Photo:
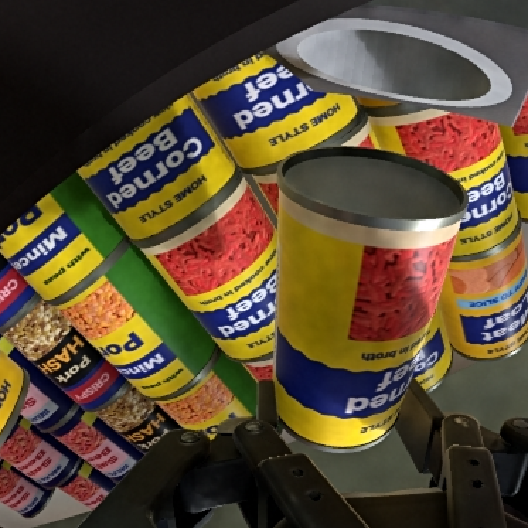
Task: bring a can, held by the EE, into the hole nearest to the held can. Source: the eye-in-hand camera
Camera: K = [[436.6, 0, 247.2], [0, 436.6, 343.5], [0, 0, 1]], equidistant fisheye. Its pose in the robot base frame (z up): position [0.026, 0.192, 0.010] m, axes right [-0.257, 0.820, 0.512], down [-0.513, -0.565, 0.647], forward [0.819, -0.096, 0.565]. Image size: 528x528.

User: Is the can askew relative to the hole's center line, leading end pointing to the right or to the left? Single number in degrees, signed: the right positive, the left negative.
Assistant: -3
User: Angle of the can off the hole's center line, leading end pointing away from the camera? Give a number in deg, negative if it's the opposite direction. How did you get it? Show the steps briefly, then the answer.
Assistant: If it were straight, the can would be seen about 86° from end-on
It's seen about 110° from end-on
Its rear end leans 110 - 86 = 24° further from the camera, so its leading end points nearer to the camera
Final answer: -24
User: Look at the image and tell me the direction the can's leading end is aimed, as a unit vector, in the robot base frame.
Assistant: [-0.19, 0.47, -0.86]
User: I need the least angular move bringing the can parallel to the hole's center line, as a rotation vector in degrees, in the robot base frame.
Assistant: [15, -15, -11]
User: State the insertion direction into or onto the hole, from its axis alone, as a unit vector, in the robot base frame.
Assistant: [0.14, 0.69, -0.71]
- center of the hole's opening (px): (394, 69)
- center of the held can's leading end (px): (374, 175)
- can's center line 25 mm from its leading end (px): (362, 252)
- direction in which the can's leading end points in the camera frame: [-0.01, -0.73, -0.69]
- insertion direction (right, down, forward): [0.16, -0.92, -0.35]
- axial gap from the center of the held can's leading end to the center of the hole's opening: 31.6 mm
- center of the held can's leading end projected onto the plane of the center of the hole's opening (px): (392, 68)
